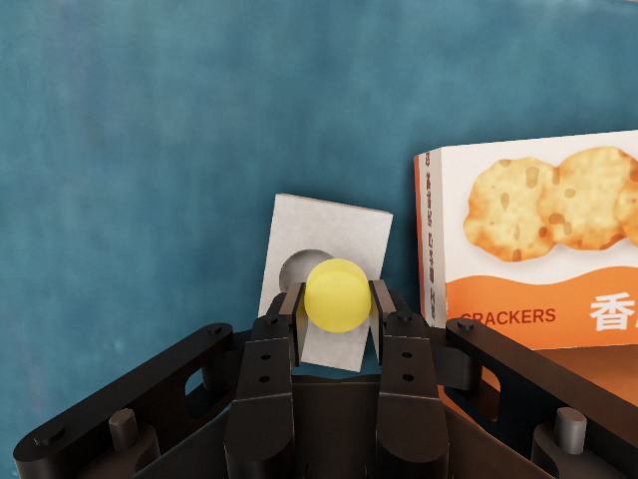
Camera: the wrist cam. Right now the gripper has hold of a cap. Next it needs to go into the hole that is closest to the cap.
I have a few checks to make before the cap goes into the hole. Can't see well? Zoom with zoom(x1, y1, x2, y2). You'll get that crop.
zoom(210, 130, 430, 350)
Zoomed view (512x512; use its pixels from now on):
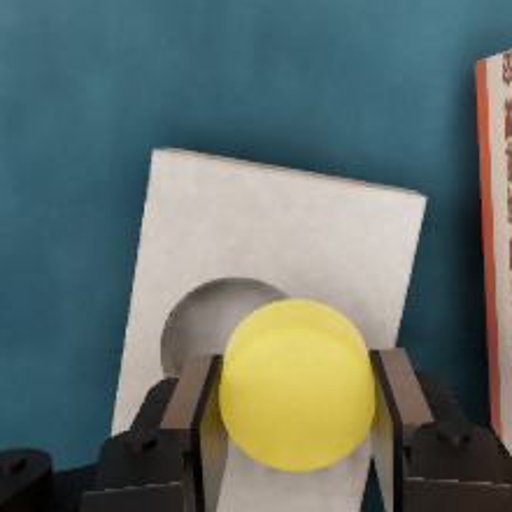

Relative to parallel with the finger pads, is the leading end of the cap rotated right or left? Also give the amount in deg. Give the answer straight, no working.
left, 1°

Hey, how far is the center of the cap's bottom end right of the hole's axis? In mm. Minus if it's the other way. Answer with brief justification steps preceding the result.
Leading end at (296, 368), hole at (237, 352)
Gap along the axis ≈ 11.6 mm
Pushed straight in, it lands at (295, 352)
Its miss has a component of 58.3 px right
Scale that way ≈ 4.38 px/mm
Offset = 58.3 / 4.38 = 13.3 mm
=> 13.3

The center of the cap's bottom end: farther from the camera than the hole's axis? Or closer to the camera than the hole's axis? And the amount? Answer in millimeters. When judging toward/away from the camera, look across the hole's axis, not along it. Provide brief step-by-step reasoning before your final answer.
Leading end at (296, 368), hole at (237, 352)
Gap along the axis ≈ 11.6 mm
Pushed straight in, it lands at (295, 352)
Its miss has a component of 7.1 px closer to the camera
Scale that way ≈ 4.19 px/mm
Offset = 7.1 / 4.19 = 1.7 mm
=> closer, 1.7 mm

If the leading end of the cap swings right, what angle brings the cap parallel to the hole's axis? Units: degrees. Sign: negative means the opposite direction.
1

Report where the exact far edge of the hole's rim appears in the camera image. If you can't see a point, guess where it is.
(229, 425)

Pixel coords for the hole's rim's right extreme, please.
(314, 361)

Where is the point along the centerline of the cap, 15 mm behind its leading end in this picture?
(296, 396)

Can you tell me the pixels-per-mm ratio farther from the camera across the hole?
4.2

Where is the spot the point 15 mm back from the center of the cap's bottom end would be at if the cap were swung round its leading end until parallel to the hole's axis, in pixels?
(296, 392)

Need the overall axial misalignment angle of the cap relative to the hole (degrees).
3°
